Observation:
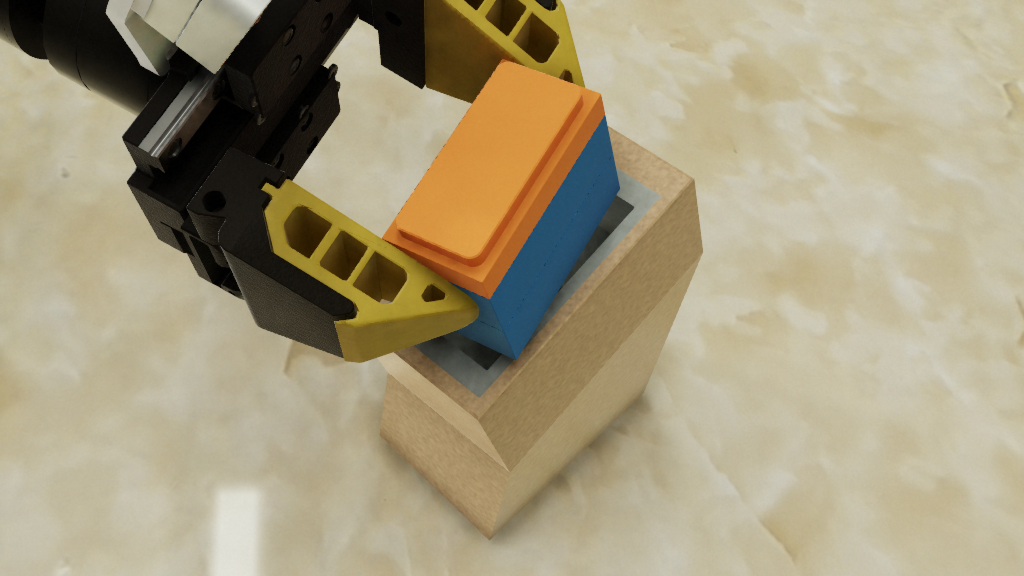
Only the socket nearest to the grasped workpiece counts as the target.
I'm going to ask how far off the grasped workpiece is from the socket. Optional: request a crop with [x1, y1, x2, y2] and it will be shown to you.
[350, 0, 750, 400]
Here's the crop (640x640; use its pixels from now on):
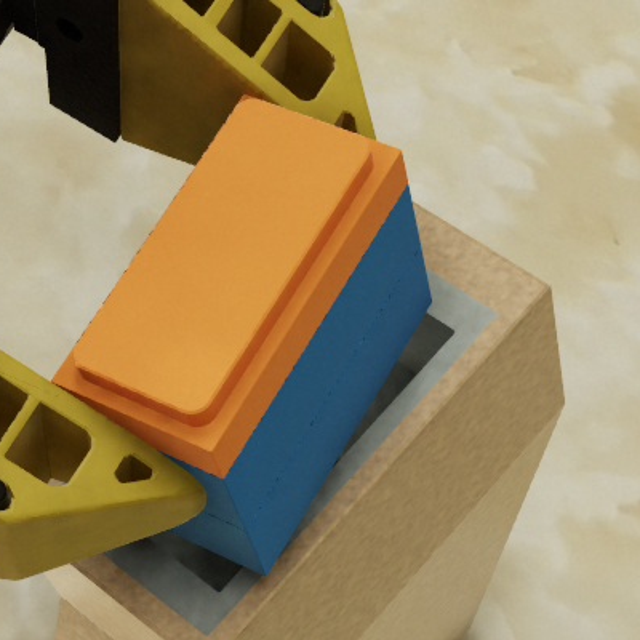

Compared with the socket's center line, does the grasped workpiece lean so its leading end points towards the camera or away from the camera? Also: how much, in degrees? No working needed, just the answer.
towards, 0.3°

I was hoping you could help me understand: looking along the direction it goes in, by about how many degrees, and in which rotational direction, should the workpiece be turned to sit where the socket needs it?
11.8° clockwise

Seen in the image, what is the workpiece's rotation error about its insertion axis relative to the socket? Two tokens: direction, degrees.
anticlockwise 11.8

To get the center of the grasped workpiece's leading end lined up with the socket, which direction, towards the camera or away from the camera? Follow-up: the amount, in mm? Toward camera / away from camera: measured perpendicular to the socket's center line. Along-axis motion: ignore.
away, 2.4 mm

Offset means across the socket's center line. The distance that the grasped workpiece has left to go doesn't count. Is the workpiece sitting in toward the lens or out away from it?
in

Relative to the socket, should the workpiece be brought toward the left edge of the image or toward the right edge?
It should be brought toward the left edge.

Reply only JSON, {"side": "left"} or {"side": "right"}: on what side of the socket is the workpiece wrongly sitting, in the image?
{"side": "right"}
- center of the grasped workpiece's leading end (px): (279, 404)
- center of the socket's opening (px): (269, 409)
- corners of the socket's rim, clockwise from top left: (316, 241), (456, 331), (219, 593), (83, 487)
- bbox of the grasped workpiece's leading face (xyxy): [121, 246, 433, 577]
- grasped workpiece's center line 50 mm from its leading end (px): (225, 256)
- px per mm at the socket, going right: 5.2
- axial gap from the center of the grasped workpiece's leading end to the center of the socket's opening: 4.4 mm
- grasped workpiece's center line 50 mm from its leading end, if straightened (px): (222, 259)
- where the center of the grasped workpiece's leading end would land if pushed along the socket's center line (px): (283, 415)
